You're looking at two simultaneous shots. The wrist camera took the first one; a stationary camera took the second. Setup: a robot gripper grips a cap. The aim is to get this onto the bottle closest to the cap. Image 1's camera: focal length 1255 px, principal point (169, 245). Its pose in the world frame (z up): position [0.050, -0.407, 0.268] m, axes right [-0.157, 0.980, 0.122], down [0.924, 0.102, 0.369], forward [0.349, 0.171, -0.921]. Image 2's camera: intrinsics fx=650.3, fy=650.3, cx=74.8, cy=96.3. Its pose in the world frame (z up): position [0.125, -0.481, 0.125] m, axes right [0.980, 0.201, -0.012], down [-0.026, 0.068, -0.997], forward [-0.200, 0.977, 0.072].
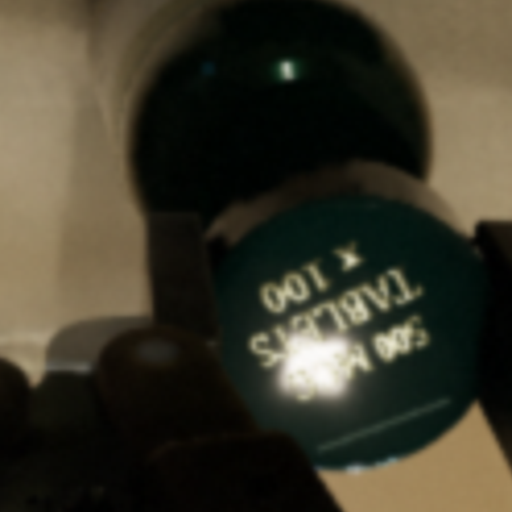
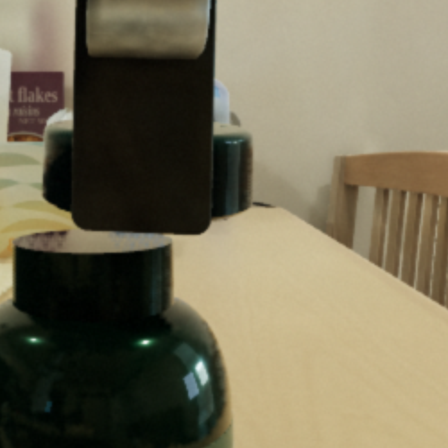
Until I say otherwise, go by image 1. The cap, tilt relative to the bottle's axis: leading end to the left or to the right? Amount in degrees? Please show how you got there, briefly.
Leading end at (333, 295)
10 mm back along its center line: (342, 329)
If it were straight, that would be at (352, 327)
The difference has a component of 8.9 px to the left
At about 7.54 px/mm, that's 8.9 / 7.54 = 1.2 mm
Its tail end leans asin(1.2 / 10) = 7° that way, so its leading end points to the right
Answer: Right, 7°
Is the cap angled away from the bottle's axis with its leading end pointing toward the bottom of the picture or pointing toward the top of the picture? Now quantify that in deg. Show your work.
Leading end at (333, 295)
10 mm back along its center line: (342, 329)
If it were straight, that would be at (352, 327)
The difference has a component of 2.5 px toward the bottom of the picture
At about 7.04 px/mm, that's 2.5 / 7.04 = 0.4 mm
Its tail end leans asin(0.4 / 10) = 2° that way, so its leading end points toward the top of the picture
Answer: Up, 2°
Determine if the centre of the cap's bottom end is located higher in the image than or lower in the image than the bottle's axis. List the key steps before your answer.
Leading end at (333, 295), bottle at (316, 205)
Gap along the axis ≈ 7.6 mm
Pushed straight on, it lands at (320, 273)
Its miss has a component of 69.1 px toward the bottom of the picture
Scale that way ≈ 6.66 px/mm
Offset = 69.1 / 6.66 = 10.4 mm
Answer: Lower
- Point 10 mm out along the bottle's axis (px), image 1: (333, 231)
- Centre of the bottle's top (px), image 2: (92, 239)
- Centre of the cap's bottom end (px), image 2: (145, 198)
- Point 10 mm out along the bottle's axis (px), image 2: (91, 186)
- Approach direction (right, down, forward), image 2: [0.01, 1.00, -0.07]
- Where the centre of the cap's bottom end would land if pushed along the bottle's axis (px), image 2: (146, 238)
